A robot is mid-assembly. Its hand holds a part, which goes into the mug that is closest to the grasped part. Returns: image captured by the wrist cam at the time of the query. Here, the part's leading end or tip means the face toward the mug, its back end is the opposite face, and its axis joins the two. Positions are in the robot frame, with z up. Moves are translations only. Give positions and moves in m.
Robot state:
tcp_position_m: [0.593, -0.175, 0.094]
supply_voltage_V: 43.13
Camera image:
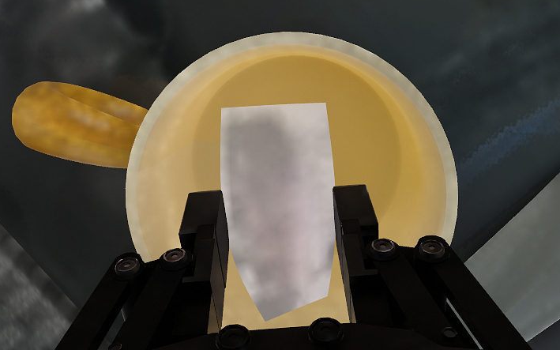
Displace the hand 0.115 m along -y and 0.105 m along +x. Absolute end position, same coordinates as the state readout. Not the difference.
[0.698, -0.290, 0.094]
